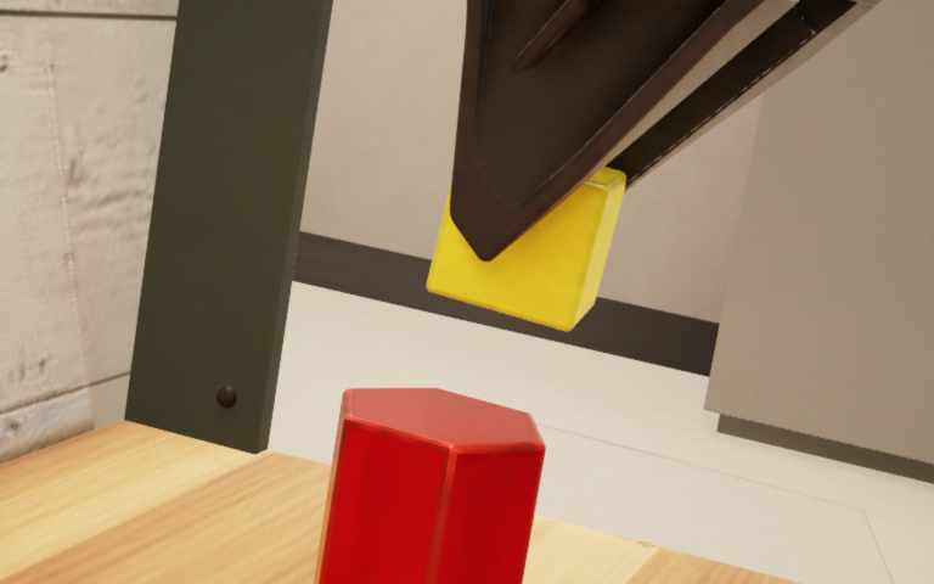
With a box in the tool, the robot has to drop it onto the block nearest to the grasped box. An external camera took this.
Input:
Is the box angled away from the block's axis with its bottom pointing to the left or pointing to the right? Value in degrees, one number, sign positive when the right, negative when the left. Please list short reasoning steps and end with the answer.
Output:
Bottom at (511, 300)
10 mm back along its center line: (523, 252)
If it were straight, that would be at (519, 250)
The difference has a component of 4.1 px to the right
At about 5.07 px/mm, that's 4.1 / 5.07 = 0.8 mm
Its tail end leans asin(0.8 / 10) = 5° that way, so its bottom points to the left
Answer: -5
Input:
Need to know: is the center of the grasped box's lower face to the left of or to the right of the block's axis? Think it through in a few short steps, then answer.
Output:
Bottom at (511, 300), block at (442, 414)
Gap along the axis ≈ 19.0 mm
Pushed straight on, it lands at (495, 392)
Its miss has a component of 48.9 px to the right
Scale that way ≈ 5.16 px/mm
Offset = 48.9 / 5.16 = 9.5 mm
Answer: right
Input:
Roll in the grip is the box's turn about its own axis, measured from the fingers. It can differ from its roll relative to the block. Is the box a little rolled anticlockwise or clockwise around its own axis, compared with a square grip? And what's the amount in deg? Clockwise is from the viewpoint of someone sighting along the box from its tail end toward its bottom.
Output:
anticlockwise, 12 degrees
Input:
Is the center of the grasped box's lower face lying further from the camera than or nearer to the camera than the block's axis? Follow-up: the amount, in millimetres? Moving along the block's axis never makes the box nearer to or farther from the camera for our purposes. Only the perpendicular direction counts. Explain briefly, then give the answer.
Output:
Bottom at (511, 300), block at (442, 414)
Gap along the axis ≈ 19.0 mm
Pushed straight on, it lands at (495, 392)
Its miss has a component of 30.4 px further from the camera
Scale that way ≈ 1.24 px/mm
Offset = 30.4 / 1.24 = 24.5 mm
Answer: further, 24.5 mm
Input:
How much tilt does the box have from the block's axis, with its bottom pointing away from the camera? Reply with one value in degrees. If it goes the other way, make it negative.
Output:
2
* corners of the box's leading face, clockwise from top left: (423, 291), (456, 269), (593, 308), (570, 334)
